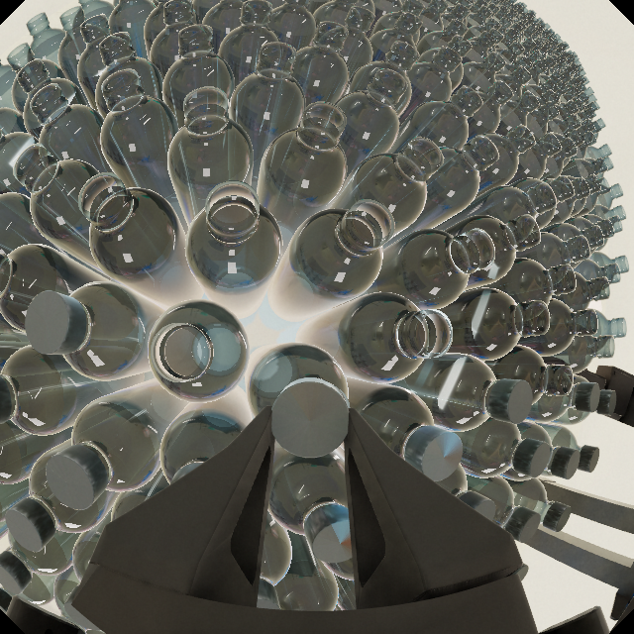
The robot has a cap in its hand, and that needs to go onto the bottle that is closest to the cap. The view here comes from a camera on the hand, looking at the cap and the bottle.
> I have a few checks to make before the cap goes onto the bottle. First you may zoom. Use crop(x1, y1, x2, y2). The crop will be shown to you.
crop(220, 320, 370, 470)
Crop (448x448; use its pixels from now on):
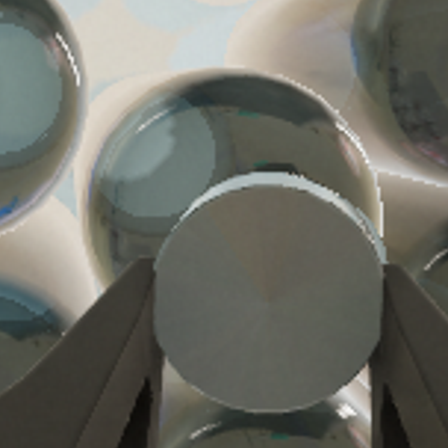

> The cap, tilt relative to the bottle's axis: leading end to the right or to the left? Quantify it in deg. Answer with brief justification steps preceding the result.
Leading end at (268, 274)
10 mm back along its center line: (268, 290)
If it were straight, that would be at (287, 291)
The difference has a component of 18.3 px to the left
At about 7.88 px/mm, that's 18.3 / 7.88 = 2.3 mm
Its rear end leans asin(2.3 / 10) = 13° that way, so its leading end points to the right
=> Right, 13°

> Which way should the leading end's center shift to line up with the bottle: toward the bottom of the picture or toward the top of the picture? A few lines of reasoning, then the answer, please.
Leading end at (268, 274), bottle at (308, 276)
Gap along the axis ≈ 6.3 mm
Pushed straight on, it lands at (258, 265)
Its miss has a component of 13.4 px toward the top of the picture
Scale that way ≈ 6.8 px/mm
Offset = 13.4 / 6.8 = 2.0 mm
=> Down
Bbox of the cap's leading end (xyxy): [165, 172, 371, 372]
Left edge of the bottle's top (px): (223, 280)
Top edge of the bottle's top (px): (308, 191)
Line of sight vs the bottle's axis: 20°
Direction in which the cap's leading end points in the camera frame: [-0.02, 0.12, 0.99]
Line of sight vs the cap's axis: 12°
